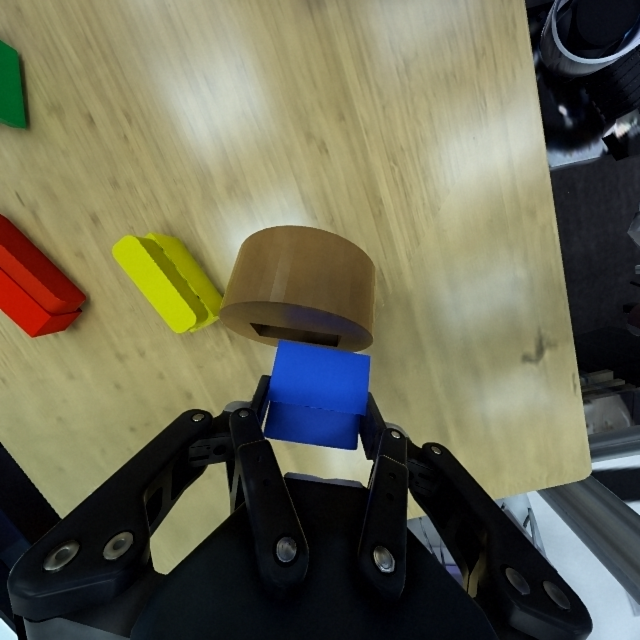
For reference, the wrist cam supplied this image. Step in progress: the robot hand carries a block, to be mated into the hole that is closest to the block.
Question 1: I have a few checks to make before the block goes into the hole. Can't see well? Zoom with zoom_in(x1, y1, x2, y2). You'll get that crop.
zoom_in(220, 220, 510, 510)
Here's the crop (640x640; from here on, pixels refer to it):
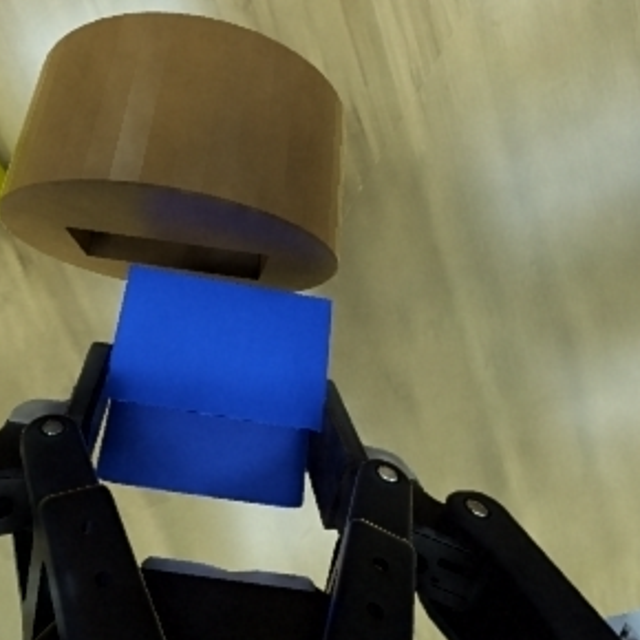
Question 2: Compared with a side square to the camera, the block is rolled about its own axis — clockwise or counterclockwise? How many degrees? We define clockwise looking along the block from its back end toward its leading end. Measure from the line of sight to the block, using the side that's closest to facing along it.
clockwise, 6°
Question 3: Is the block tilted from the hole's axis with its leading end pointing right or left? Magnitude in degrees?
0°
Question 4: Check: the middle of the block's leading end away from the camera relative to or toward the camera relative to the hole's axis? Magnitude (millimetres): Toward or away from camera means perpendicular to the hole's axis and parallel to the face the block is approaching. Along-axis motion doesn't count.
Unclear from this view: probably between 8 mm toward and 4 mm away. A closer look or another angle would help.
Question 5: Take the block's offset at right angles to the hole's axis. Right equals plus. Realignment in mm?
-21 mm
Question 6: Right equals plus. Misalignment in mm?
21 mm
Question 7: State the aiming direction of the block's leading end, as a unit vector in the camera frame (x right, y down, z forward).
[0.15, -0.93, 0.35]
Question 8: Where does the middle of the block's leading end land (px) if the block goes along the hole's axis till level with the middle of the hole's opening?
(229, 266)
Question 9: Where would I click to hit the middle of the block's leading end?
(226, 292)
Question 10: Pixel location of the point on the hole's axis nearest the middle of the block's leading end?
(164, 281)
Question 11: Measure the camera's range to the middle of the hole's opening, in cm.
16.4 cm
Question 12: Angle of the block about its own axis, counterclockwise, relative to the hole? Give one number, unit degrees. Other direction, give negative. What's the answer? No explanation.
-5
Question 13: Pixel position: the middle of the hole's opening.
(169, 255)
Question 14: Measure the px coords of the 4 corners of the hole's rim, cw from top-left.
(63, 226), (269, 255), (258, 280), (87, 255)
